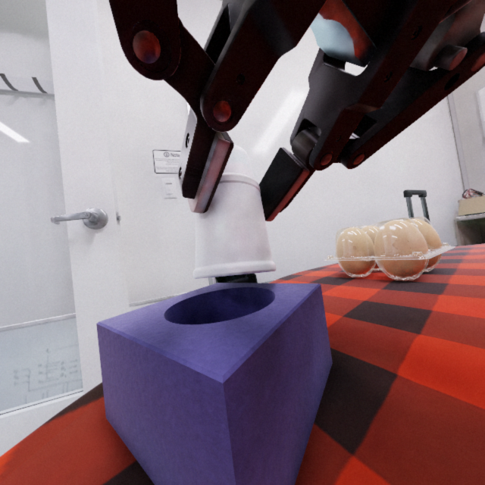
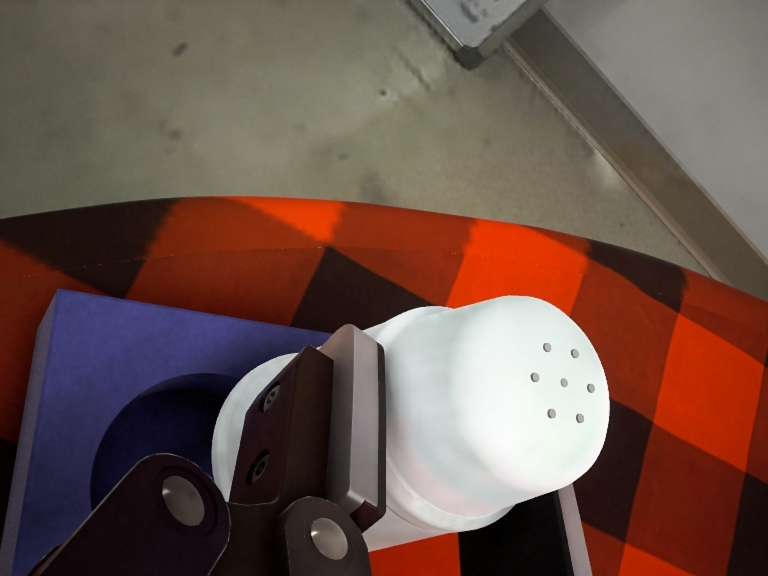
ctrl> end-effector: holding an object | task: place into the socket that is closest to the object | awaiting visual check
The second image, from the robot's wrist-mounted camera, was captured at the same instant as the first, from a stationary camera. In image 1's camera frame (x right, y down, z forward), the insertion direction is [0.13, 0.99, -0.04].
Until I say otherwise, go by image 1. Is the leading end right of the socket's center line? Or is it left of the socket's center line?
Right

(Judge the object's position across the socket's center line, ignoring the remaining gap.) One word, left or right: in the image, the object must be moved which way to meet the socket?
left

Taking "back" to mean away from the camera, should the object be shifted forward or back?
forward

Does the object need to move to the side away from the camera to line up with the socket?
No

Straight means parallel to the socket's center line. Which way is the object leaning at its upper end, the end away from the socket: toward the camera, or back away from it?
Back away from it

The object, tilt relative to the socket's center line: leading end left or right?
Left

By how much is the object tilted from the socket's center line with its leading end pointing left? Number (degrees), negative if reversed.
+2.9

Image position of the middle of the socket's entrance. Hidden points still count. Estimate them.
(221, 300)

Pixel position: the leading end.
(235, 275)

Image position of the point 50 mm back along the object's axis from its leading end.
(228, 188)

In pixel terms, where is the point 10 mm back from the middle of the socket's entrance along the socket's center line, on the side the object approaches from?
(218, 277)

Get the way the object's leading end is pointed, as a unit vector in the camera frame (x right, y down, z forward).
[0.09, 0.98, -0.18]

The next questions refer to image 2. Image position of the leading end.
(308, 458)

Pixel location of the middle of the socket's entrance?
(207, 483)

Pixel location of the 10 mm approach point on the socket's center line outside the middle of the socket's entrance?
(222, 479)

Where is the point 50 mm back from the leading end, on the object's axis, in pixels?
(462, 413)

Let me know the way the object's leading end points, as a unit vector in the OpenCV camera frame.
[-0.56, 0.29, 0.77]

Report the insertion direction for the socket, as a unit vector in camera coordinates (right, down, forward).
[-0.44, 0.27, 0.86]

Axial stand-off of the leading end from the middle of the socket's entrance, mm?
8 mm

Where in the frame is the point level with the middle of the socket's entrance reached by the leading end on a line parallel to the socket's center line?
(295, 462)

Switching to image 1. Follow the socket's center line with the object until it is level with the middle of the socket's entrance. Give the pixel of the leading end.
(237, 289)
